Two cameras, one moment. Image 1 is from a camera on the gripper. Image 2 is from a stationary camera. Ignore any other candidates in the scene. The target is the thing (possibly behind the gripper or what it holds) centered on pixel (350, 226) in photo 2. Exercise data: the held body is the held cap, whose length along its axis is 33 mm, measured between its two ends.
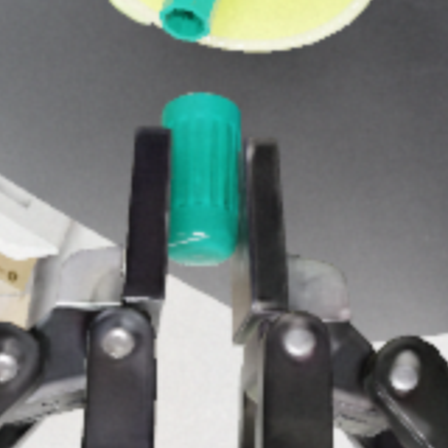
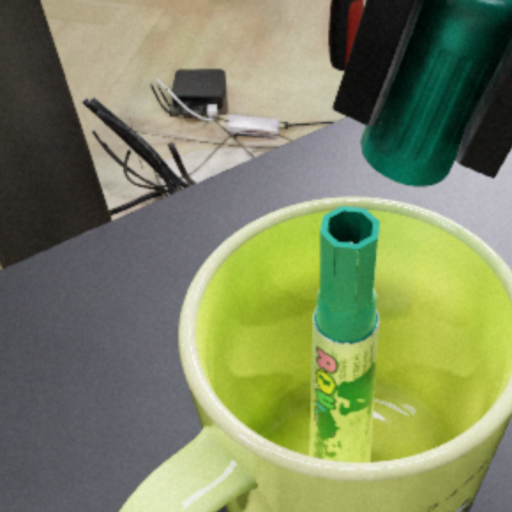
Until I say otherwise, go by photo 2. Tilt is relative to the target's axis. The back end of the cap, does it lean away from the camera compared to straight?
No
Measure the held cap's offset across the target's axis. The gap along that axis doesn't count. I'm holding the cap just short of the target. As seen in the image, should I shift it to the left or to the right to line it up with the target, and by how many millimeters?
To the left, 9.5 mm
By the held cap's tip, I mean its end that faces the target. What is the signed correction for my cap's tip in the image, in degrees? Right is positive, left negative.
14°
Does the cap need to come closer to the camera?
No.
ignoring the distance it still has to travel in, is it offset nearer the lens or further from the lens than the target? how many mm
nearer the lens, 3.7 mm
